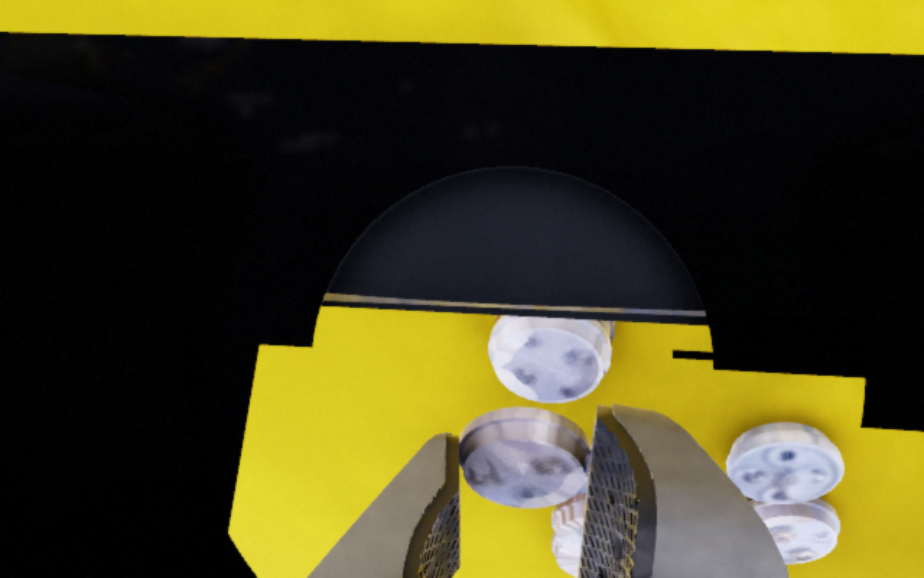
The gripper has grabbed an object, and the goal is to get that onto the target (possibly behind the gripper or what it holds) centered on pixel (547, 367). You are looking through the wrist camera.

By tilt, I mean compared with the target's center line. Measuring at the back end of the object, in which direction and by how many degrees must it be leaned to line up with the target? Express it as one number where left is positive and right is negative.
+3°

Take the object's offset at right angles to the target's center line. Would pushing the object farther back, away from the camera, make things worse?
Yes

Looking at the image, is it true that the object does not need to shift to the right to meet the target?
No

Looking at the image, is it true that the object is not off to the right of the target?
Yes
